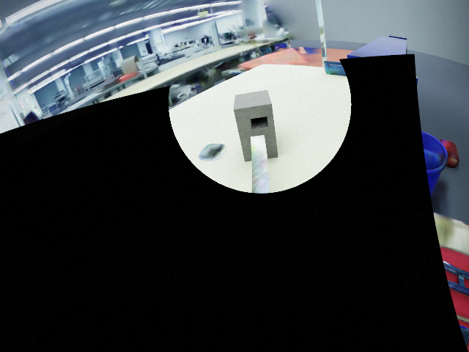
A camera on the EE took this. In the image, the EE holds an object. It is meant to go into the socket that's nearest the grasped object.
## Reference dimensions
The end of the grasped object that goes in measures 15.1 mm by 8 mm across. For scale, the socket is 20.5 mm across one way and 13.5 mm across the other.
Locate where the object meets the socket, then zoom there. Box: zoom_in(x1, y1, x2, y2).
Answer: zoom_in(210, 90, 310, 190)
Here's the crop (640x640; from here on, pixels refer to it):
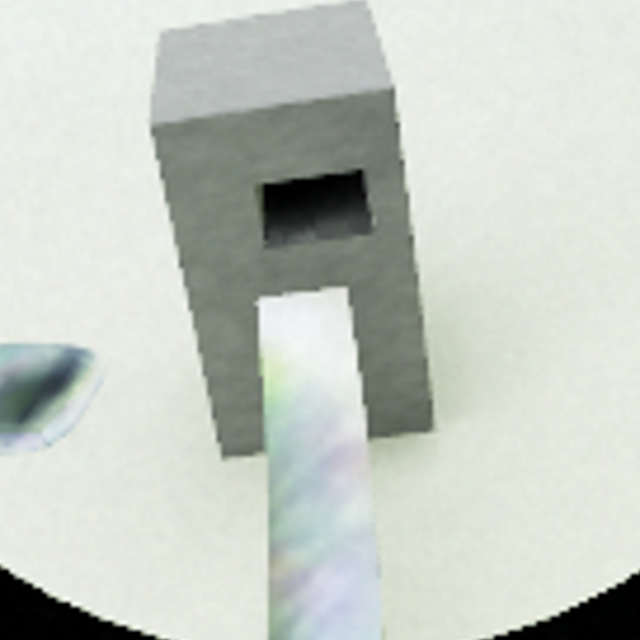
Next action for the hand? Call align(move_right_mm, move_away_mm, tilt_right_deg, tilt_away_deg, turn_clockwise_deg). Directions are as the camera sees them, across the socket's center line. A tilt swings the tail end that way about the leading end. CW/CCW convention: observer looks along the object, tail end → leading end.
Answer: align(3.9, -5.6, 0, -6, -1)
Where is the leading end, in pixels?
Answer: [304, 311]
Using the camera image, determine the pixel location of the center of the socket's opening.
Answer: [315, 209]
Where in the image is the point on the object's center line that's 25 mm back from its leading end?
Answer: [313, 403]
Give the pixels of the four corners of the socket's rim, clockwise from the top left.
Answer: [254, 185], [365, 169], [374, 233], [266, 249]
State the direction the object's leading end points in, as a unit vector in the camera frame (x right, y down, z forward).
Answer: [0.02, -0.70, 0.71]
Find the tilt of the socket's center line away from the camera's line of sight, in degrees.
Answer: 26°
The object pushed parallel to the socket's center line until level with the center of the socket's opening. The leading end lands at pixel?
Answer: [297, 238]
